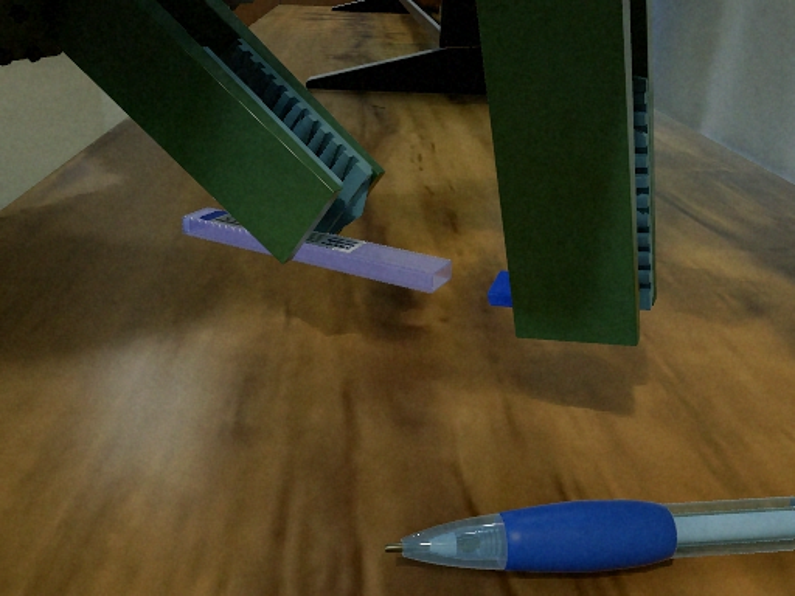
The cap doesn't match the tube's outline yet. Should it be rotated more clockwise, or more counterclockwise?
It should be rotated more clockwise.
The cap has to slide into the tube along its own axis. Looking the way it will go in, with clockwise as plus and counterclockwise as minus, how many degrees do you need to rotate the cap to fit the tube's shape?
+15°
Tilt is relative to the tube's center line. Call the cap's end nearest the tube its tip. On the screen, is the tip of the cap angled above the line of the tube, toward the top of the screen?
No
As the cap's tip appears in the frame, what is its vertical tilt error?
Tip tilted down
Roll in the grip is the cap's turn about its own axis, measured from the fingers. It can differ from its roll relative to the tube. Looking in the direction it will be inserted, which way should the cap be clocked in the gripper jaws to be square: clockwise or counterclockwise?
Clockwise
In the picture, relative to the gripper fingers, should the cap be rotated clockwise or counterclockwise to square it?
It should be rotated clockwise.
